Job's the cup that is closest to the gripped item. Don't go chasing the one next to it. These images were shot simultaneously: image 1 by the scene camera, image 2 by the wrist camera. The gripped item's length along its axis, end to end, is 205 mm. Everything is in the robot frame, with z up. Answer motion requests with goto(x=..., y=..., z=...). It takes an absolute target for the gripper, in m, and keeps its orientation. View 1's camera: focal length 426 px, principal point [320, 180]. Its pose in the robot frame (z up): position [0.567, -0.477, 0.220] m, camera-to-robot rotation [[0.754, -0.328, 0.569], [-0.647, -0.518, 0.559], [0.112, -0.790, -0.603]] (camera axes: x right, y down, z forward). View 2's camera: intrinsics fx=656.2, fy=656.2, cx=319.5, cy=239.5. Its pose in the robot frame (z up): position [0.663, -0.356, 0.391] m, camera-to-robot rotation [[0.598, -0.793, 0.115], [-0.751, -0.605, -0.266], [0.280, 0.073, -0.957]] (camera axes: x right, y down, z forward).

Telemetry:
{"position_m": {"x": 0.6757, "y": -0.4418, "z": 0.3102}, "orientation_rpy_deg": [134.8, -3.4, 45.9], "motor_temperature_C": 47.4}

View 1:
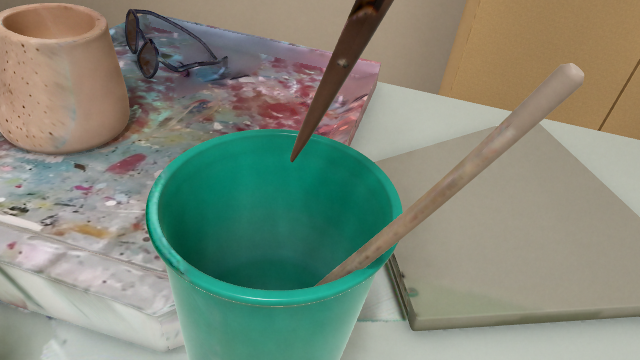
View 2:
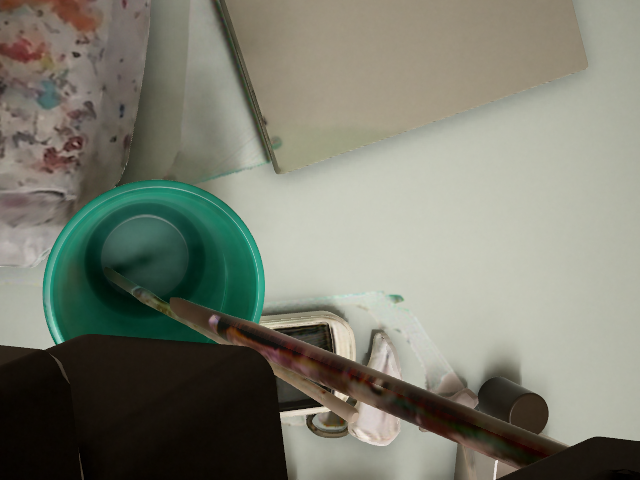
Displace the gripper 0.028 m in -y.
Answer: goto(x=0.6757, y=-0.4698, z=0.3102)
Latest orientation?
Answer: [134.8, -3.4, 45.9]
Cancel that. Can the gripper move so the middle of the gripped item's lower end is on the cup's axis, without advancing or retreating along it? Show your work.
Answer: Now at {"x": 0.6757, "y": -0.4418, "z": 0.3102}
Move by {"x": -0.0007, "y": 0.0047, "z": 0.0000}
x: 0.6757 - 0.0007 = 0.6750
y: -0.4418 + 0.0047 = -0.4371
z: 0.3102 + 0.0000 = 0.3102
So: goto(x=0.6750, y=-0.4371, z=0.3102)
